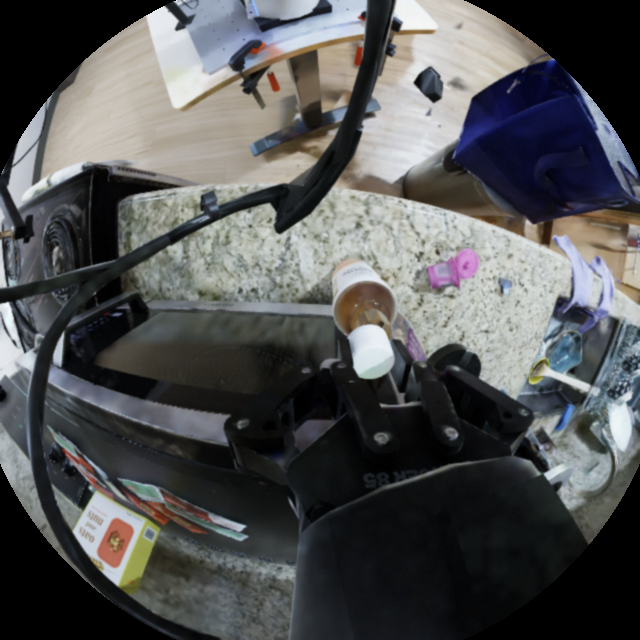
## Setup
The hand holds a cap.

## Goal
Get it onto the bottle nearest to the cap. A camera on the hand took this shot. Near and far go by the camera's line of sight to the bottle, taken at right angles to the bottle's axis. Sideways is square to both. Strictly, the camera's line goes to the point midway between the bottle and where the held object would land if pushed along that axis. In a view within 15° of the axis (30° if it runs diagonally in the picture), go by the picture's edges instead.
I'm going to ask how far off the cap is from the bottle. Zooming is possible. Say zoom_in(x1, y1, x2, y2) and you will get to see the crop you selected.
zoom_in(320, 290, 420, 390)
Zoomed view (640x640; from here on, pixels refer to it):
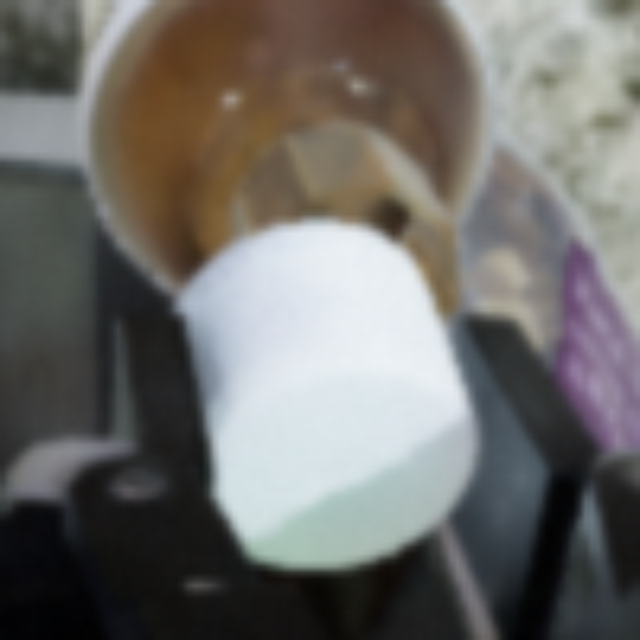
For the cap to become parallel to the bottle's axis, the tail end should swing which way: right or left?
Right
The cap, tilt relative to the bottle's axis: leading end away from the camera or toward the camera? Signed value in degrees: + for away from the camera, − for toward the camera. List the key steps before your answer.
If it were straight, the cap would be seen about 28° from end-on
It's seen about 40° from end-on
Its tail end leans 40 - 28 = 12° away from the camera, so its leading end points toward the camera
Answer: -12
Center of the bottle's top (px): (360, 283)
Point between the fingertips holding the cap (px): (307, 391)
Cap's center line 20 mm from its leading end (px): (322, 451)
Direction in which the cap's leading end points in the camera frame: [0.04, -0.56, 0.83]
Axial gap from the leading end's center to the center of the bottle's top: 7.1 mm
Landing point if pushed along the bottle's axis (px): (292, 303)
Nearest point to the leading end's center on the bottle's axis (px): (371, 309)
